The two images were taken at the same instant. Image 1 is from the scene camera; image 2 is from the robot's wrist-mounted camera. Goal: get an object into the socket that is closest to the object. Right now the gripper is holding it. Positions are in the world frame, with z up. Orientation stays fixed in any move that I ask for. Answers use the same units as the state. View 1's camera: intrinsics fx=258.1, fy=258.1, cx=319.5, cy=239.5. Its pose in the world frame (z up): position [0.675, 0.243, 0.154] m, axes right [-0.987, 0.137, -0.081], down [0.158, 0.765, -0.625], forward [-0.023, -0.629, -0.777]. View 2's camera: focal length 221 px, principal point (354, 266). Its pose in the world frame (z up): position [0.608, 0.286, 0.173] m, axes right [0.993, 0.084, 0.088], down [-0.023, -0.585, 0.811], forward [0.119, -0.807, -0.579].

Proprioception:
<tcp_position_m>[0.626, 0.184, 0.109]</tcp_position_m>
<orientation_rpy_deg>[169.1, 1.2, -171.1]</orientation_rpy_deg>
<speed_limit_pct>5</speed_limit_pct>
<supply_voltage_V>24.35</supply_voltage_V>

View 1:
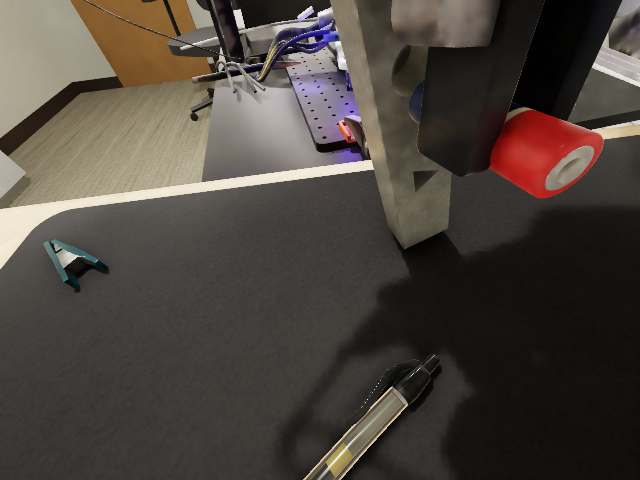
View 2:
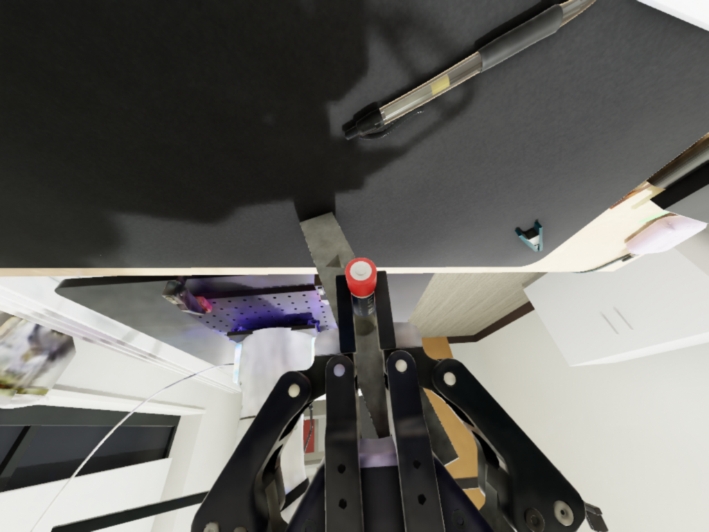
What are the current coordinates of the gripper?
[0.626, 0.184, 0.109]

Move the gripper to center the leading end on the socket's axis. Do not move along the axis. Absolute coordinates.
[0.624, 0.184, 0.114]
